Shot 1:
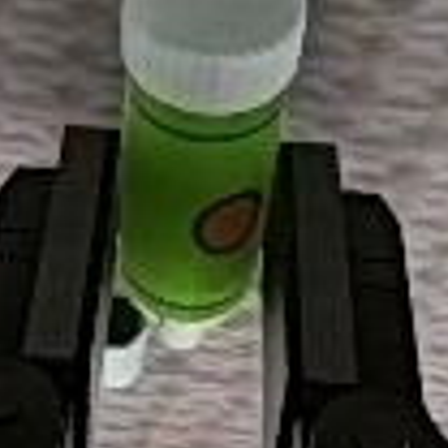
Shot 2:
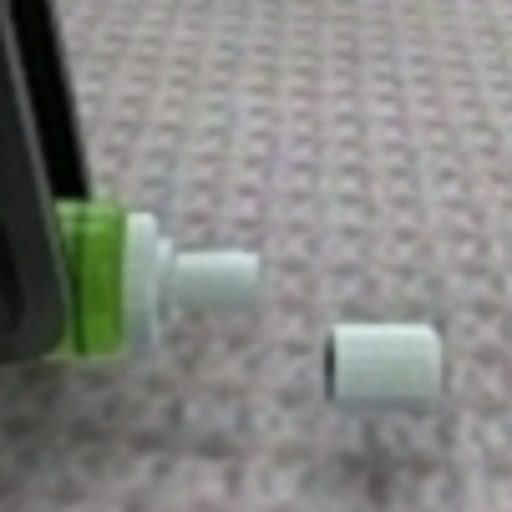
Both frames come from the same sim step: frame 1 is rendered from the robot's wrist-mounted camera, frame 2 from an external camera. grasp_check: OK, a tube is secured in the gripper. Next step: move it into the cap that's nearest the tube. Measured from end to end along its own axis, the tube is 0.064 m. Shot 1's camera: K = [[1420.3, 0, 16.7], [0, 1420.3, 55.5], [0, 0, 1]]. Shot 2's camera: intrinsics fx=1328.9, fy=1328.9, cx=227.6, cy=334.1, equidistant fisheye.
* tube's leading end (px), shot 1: (179, 329)
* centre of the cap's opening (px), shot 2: (330, 368)
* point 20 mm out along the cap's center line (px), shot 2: (142, 365)
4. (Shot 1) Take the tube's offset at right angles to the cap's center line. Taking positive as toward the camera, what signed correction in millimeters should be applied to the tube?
-5 mm
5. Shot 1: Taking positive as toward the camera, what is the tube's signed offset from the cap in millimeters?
+5 mm
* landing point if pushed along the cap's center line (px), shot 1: (176, 359)
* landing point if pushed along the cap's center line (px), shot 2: (326, 283)
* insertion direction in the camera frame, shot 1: [0.04, 0.68, 0.74]
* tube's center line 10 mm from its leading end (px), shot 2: (166, 281)
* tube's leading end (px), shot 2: (256, 282)
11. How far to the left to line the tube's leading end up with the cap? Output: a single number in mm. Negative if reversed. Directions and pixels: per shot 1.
9
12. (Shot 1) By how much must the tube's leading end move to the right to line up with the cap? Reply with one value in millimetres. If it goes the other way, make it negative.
-9
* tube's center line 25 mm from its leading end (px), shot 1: (191, 219)
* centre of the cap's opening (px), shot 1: (113, 321)
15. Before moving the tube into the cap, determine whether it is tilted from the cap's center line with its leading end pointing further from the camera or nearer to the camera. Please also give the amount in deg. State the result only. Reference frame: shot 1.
0 degrees
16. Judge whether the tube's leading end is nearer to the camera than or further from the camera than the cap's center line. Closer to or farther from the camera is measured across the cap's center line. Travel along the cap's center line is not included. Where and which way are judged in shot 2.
further
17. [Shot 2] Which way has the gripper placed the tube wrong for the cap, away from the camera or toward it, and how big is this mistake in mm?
Away from the camera, 5 mm.
